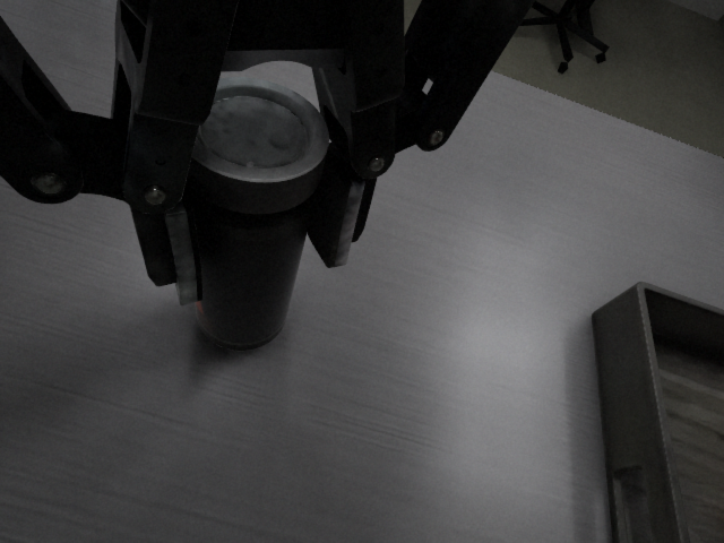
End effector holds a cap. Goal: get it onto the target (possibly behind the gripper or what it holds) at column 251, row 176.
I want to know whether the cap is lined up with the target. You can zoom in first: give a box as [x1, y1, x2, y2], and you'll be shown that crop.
[100, 60, 340, 300]
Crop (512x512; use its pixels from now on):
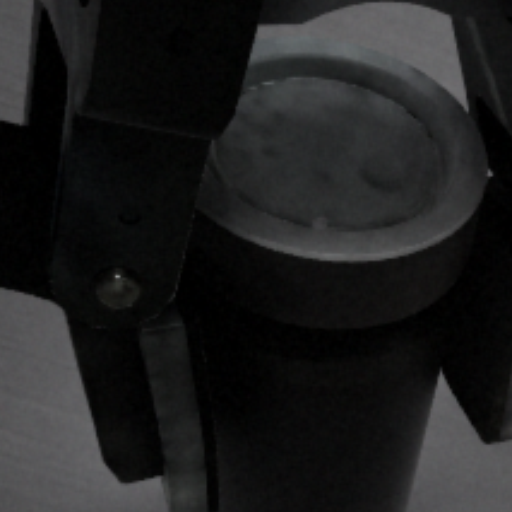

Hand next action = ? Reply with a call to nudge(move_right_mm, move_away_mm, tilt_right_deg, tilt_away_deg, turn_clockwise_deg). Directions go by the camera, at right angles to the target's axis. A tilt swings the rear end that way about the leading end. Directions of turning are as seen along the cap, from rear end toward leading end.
nudge(-0.1, -0.3, 0, -1, 0)

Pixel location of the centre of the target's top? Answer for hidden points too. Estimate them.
[322, 248]

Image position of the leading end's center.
[325, 213]

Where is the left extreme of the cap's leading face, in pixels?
[166, 194]

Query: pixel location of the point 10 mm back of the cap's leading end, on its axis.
[329, 155]

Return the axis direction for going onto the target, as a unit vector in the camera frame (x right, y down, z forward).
[-0.25, 0.52, 0.82]

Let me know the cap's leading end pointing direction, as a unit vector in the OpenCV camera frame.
[-0.25, 0.54, 0.80]

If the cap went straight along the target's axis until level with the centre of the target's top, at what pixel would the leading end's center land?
[323, 246]

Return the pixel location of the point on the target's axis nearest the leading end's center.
[324, 215]

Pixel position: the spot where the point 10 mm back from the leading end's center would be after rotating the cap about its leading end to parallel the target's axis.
[328, 156]
